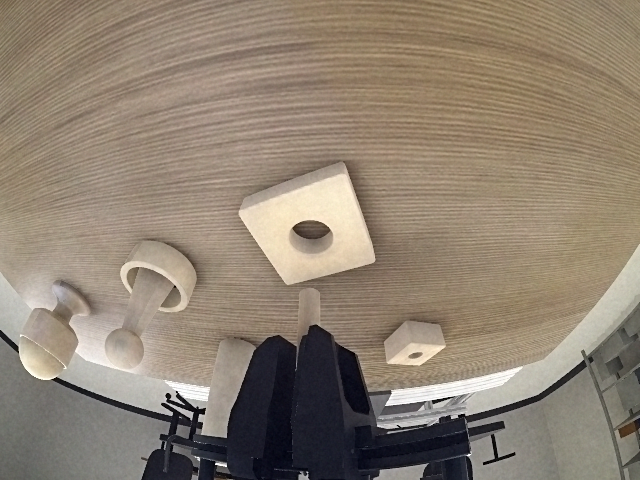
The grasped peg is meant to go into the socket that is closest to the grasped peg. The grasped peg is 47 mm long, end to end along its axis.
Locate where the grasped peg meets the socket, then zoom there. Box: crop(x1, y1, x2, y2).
crop(220, 190, 400, 370)
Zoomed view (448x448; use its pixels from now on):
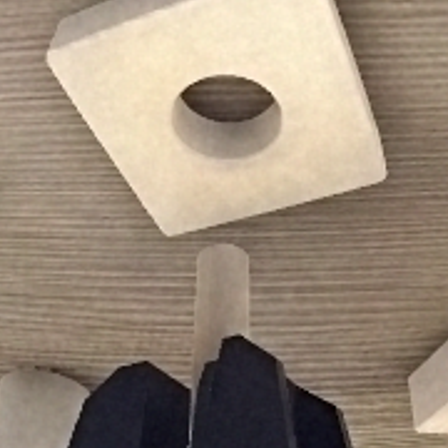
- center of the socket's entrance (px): (226,121)
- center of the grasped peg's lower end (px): (223,256)
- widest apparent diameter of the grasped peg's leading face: 51 px
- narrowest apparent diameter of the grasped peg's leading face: 29 px
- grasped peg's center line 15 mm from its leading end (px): (221,331)
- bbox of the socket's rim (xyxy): [171, 77, 282, 161]
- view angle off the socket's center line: 40°
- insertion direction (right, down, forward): [0.01, -0.65, 0.76]
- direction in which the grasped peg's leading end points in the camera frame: [0.00, -0.70, 0.72]
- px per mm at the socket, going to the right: 6.3
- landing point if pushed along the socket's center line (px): (224,221)
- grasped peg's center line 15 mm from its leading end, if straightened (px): (220,328)

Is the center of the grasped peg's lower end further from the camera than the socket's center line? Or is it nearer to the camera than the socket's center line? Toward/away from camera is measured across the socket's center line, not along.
further

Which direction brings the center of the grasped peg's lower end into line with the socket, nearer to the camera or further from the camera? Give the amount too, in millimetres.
nearer, 23.8 mm

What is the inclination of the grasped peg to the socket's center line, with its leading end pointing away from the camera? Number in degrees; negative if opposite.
-4
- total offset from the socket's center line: 23.8 mm
